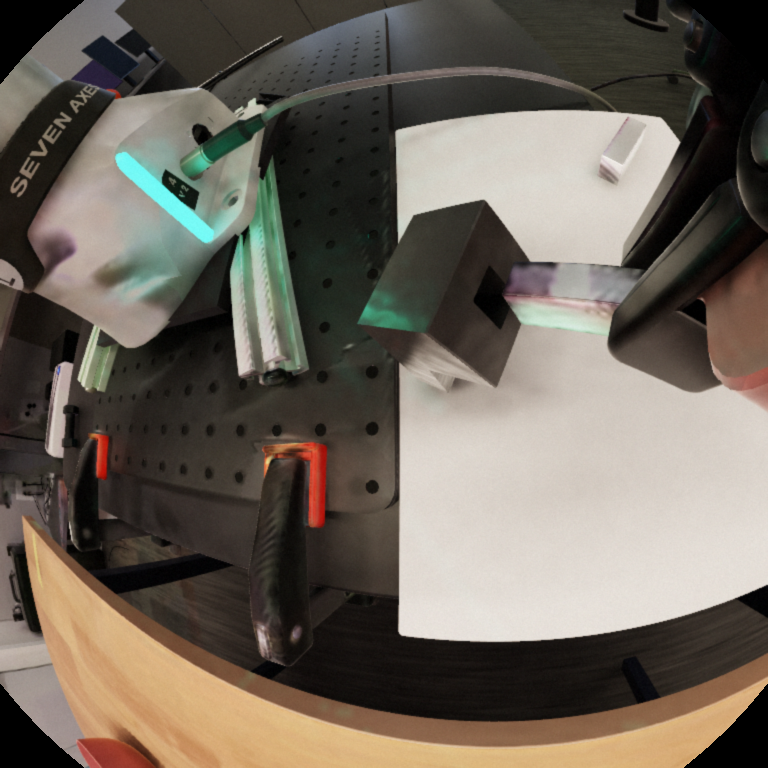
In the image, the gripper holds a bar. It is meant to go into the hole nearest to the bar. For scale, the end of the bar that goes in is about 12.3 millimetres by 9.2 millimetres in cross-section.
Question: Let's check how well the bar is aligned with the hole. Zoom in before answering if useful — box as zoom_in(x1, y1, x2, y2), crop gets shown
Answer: zoom_in(430, 140, 690, 400)
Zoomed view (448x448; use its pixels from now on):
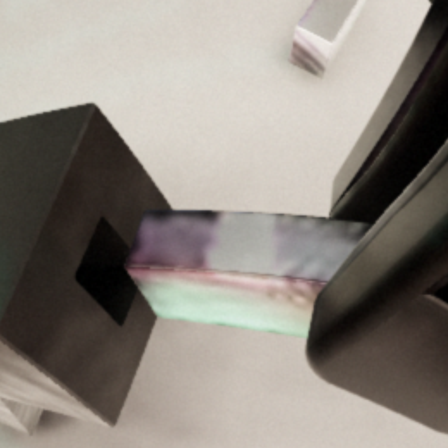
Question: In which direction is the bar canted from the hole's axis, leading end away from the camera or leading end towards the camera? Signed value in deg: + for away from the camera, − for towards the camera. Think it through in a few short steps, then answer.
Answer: If it were straight, the bar would be seen about 58° from end-on
It's seen about 64° from end-on
Its rear end leans 64 - 58 = 6° away from the camera, so its leading end points towards the camera
=> -6
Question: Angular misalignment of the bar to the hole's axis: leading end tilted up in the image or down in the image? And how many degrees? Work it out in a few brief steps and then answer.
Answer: Leading end at (150, 264)
20 mm back along its center line: (305, 279)
If it were straight, that would be at (301, 276)
The difference has a component of 1.7 px down in the image
At about 9.19 px/mm, that's 1.7 / 9.19 = 0.2 mm
Its rear end leans asin(0.2 / 20) = 1° that way, so its leading end points up in the image
=> up, 1 degree
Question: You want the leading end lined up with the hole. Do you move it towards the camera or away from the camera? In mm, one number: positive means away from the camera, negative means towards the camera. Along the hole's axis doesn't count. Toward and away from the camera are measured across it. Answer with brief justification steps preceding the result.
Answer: Leading end at (150, 264), hole at (112, 272)
Gap along the axis ≈ 8.6 mm
Pushed straight in, it lands at (96, 261)
Its miss has a component of 15.8 px towards the camera
Scale that way ≈ 4.28 px/mm
Offset = 15.8 / 4.28 = 3.7 mm
=> +3.7
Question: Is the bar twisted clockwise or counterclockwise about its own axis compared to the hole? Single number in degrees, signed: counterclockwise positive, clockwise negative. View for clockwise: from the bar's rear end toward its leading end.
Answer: -1
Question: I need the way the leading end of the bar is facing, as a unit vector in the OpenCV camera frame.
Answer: [-0.66, -0.20, 0.72]
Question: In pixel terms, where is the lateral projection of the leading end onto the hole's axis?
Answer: (164, 276)
